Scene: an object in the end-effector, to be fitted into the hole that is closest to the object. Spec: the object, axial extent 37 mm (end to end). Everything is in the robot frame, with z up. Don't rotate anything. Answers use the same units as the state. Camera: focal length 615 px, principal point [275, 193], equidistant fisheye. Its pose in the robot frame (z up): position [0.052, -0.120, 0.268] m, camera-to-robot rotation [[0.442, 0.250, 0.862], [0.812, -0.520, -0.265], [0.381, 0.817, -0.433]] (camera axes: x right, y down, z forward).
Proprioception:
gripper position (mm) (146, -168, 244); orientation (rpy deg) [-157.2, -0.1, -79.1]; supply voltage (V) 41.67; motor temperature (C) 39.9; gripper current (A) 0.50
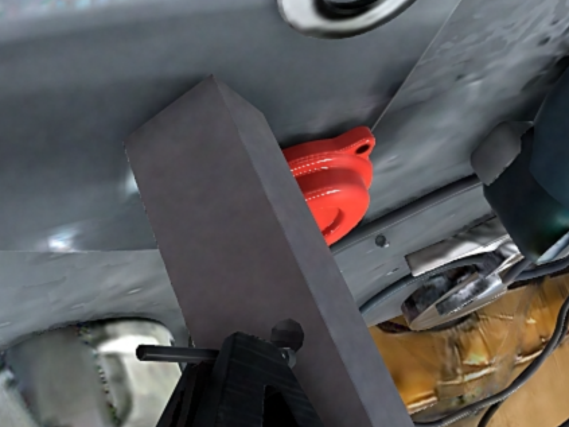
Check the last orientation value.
[-157.2, -0.1, -79.1]
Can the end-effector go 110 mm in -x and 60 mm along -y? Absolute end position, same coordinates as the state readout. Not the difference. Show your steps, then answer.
Now at (146, -168, 244)
Move by (-110, -60, 0)
x: 146 - 110 = 36
y: -168 - 60 = -228
z: 244 + 0 = 244
Answer: (36, -228, 244)
